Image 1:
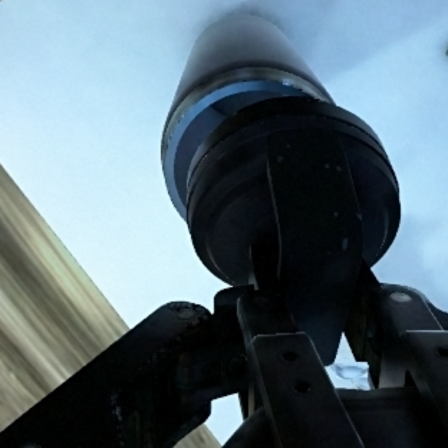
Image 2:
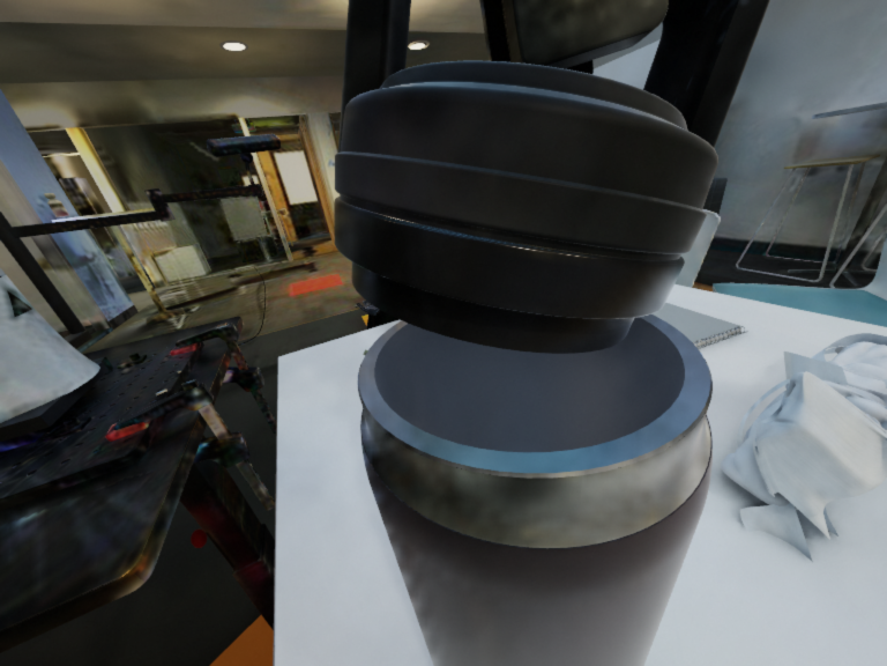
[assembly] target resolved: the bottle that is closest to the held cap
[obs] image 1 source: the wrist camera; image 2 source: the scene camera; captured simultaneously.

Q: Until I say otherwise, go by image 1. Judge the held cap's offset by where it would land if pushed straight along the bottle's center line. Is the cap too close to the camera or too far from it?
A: Too close
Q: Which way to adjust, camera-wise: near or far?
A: Far.
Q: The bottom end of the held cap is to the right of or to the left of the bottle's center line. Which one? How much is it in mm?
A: 11.2 mm right
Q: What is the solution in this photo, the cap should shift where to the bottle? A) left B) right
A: A
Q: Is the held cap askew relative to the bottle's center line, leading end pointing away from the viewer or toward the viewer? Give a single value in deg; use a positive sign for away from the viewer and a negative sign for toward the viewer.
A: -15.9
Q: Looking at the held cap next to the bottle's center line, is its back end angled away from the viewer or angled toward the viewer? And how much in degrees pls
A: 15.9 degrees away
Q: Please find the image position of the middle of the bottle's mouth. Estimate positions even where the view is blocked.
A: x=257, y=172
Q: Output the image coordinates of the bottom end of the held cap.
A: x=285, y=172
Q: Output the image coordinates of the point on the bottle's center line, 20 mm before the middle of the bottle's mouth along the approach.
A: x=260, y=192
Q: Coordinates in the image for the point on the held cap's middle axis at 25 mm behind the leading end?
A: x=292, y=216
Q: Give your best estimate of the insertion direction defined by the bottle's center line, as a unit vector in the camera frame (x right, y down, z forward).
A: [-0.03, -0.42, 0.91]
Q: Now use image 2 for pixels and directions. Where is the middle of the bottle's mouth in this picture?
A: x=512, y=342
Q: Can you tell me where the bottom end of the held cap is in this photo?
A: x=486, y=287
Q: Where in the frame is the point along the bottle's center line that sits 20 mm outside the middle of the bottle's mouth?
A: x=509, y=264
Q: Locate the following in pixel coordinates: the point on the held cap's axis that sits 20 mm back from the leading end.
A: x=503, y=208
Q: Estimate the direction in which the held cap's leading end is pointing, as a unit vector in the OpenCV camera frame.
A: [-0.15, 0.89, 0.43]
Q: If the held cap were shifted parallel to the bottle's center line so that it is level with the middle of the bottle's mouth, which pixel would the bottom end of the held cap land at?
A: x=489, y=326
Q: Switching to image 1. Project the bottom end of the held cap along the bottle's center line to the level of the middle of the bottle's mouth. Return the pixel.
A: x=282, y=161
